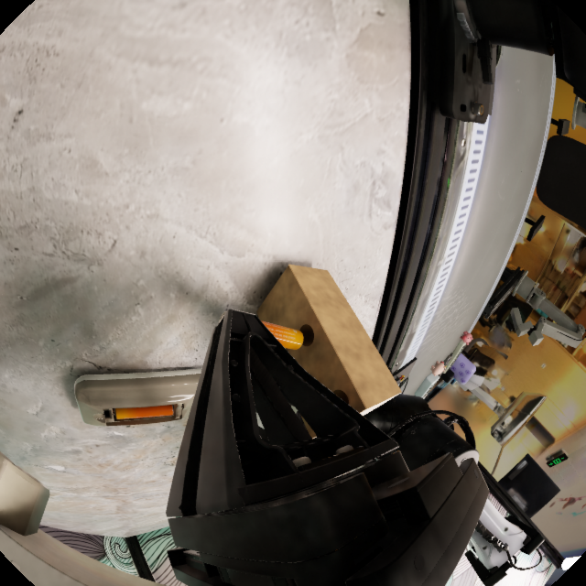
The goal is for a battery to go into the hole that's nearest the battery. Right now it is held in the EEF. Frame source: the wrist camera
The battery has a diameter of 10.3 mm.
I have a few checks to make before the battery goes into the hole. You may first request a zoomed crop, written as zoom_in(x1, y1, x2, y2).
zoom_in(250, 290, 350, 390)
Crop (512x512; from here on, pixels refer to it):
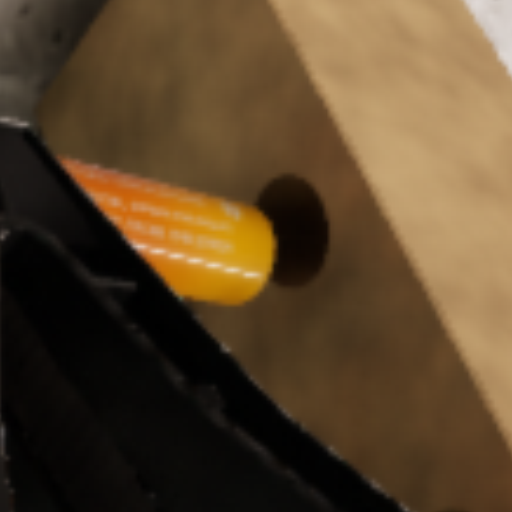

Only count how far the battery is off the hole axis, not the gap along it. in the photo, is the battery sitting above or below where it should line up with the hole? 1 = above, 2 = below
2

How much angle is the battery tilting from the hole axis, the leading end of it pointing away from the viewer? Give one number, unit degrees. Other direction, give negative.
2.2

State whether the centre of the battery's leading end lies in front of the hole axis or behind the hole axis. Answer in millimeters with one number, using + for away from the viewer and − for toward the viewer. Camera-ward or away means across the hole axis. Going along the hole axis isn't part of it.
0.5

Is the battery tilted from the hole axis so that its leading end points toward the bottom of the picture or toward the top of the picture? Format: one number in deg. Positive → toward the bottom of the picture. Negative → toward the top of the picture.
12.5

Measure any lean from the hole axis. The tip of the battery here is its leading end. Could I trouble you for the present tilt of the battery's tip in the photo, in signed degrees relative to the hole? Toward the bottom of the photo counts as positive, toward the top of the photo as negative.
+12.5°

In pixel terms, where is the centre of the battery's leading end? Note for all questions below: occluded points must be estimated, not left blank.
(243,256)

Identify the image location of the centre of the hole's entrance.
(289,231)

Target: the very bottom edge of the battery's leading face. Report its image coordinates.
(239,306)

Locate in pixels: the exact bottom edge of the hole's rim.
(293,288)

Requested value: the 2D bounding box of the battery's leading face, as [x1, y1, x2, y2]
[210, 206, 279, 306]

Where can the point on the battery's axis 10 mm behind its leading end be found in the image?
(167,239)

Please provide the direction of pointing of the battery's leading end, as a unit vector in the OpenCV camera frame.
[0.74, 0.27, 0.61]

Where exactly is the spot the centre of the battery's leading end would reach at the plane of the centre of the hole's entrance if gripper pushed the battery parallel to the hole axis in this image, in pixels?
(287,252)
